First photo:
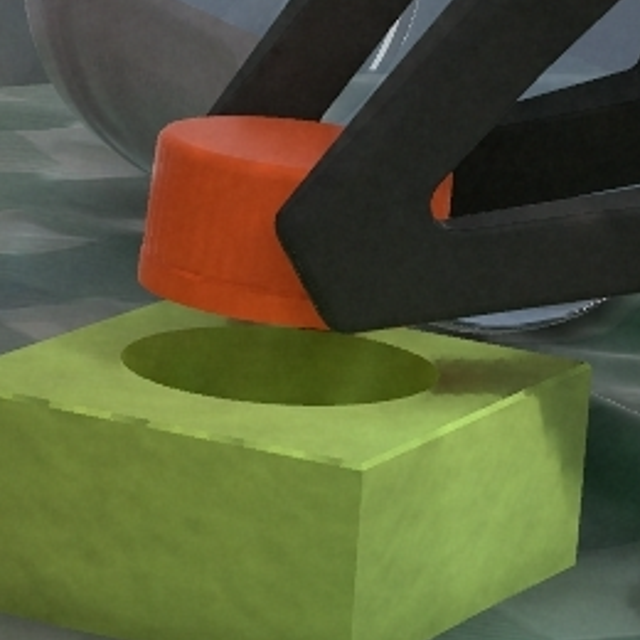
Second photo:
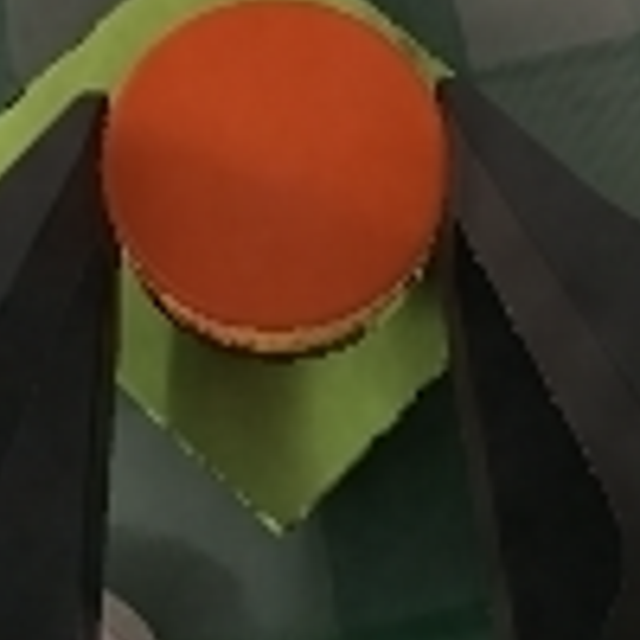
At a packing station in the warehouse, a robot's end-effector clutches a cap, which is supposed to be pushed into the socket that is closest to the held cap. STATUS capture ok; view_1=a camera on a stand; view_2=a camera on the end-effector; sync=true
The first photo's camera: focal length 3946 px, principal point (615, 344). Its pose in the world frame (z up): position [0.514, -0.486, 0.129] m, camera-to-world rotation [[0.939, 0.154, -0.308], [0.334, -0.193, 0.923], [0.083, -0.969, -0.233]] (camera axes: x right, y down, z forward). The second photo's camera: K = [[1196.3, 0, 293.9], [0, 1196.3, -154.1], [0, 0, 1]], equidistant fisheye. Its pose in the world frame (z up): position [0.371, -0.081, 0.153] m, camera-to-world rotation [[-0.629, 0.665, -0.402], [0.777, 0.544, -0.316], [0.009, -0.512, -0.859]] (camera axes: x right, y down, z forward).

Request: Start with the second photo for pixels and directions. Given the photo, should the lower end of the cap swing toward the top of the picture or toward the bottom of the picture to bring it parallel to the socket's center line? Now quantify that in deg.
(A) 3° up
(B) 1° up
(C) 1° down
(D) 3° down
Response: D
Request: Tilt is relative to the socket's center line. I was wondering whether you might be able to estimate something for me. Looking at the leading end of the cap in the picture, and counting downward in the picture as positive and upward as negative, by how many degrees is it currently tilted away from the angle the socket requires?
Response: -3°
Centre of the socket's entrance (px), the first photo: (280, 364)
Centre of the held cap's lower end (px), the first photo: (289, 292)
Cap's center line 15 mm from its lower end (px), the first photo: (305, 157)
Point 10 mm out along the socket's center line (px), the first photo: (286, 275)
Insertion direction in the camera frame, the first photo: [-0.08, 0.97, 0.23]
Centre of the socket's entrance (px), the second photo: (277, 206)
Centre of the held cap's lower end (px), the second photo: (275, 192)
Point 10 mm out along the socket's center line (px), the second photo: (277, 183)
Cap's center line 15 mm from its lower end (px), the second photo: (274, 160)
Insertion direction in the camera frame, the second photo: [-0.01, 0.51, 0.86]
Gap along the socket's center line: 8.1 mm
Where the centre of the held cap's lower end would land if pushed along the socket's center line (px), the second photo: (276, 210)
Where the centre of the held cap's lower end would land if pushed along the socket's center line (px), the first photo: (285, 364)
